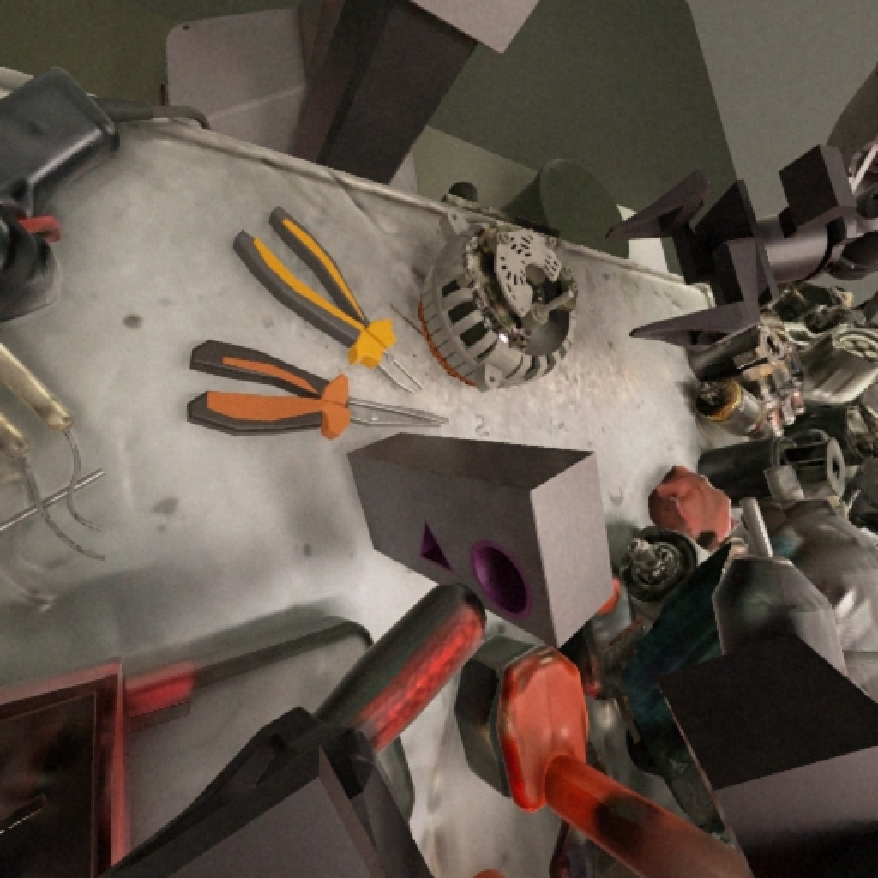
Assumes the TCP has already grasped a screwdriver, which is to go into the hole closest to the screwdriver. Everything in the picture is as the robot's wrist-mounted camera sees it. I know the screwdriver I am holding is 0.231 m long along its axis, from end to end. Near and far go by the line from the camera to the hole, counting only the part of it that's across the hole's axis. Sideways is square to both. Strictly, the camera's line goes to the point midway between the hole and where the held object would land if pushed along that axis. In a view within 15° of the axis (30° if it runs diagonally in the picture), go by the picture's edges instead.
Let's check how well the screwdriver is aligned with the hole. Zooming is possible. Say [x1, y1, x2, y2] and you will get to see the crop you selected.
[270, 500, 570, 800]
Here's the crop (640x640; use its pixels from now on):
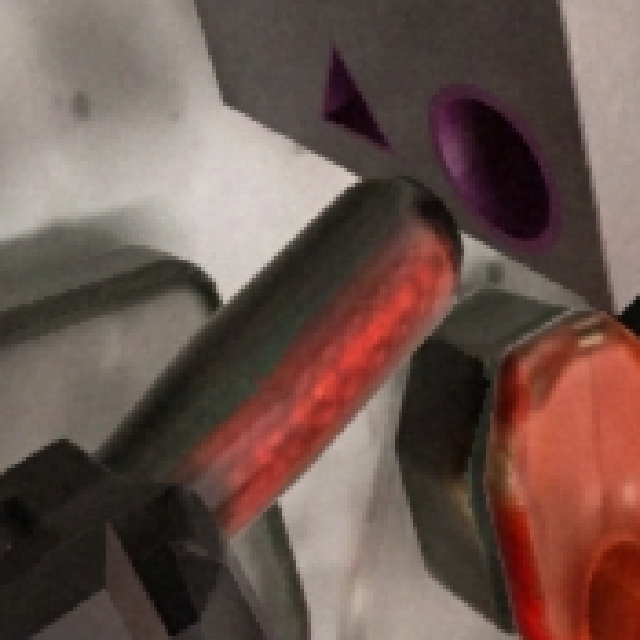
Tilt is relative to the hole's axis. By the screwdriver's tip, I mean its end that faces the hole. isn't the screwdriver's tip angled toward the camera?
no
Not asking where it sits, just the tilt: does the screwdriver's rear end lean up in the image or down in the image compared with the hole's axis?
Down
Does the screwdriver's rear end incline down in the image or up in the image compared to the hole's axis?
Down
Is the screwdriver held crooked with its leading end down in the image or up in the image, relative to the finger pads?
Up
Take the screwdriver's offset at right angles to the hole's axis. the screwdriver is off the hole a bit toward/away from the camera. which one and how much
toward, 3.0 mm
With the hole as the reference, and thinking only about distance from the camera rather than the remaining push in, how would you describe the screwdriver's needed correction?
Further from the camera
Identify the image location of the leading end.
(424, 217)
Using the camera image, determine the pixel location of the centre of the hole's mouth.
(492, 168)
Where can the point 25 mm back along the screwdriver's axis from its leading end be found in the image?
(344, 307)
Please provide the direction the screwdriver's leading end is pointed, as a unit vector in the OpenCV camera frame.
[0.64, -0.43, 0.64]
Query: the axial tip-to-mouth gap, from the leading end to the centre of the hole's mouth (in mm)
21.7
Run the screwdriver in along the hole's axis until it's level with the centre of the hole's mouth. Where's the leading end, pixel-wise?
(497, 163)
